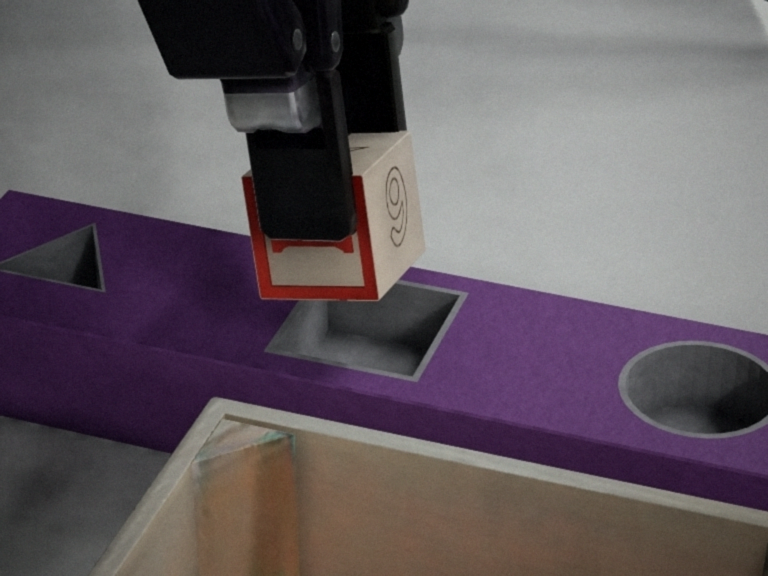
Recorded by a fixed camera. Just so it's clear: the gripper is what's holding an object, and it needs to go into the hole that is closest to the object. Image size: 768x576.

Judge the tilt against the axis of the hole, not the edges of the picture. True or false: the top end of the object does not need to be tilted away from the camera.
True

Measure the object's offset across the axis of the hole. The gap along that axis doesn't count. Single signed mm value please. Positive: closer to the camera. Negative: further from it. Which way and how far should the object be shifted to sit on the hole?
-7

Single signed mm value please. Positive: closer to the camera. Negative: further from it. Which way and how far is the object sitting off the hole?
7

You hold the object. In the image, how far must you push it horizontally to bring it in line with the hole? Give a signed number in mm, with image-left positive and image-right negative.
-5 mm

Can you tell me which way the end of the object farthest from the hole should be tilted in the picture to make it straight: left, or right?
Right
